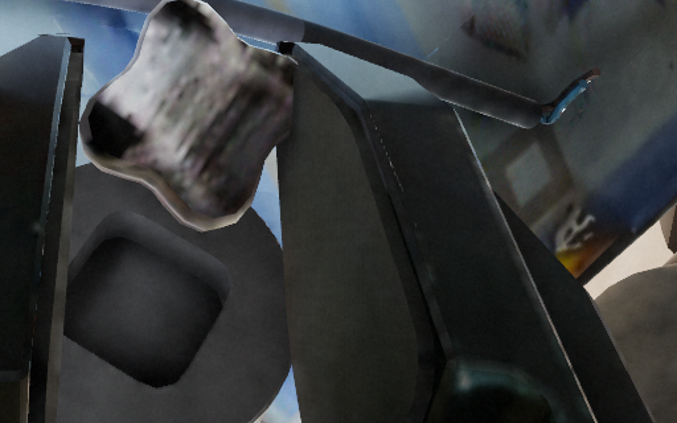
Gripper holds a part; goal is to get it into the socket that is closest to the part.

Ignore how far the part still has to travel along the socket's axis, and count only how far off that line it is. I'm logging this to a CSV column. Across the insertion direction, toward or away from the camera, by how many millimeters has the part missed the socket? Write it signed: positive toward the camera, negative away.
-7.3
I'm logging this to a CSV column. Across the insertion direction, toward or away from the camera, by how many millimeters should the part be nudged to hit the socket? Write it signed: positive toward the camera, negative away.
7.3
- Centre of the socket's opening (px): (140, 294)
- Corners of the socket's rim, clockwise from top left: (115, 198), (243, 273), (168, 401), (32, 315)
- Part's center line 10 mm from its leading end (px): (198, 109)
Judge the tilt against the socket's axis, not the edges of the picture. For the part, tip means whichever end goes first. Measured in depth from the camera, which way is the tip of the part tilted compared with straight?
Away from the camera
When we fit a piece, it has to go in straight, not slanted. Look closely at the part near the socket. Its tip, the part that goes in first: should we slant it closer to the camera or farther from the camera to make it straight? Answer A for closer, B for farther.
A
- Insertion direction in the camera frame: [-0.09, 0.59, 0.80]
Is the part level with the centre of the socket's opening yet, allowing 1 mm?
No
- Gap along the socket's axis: 28.1 mm
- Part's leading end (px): (187, 124)
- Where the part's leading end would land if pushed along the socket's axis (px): (156, 243)
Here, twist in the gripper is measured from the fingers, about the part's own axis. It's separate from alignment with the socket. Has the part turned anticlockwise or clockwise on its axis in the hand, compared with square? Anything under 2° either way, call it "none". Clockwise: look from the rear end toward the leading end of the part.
Clockwise
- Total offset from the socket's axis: 7.3 mm
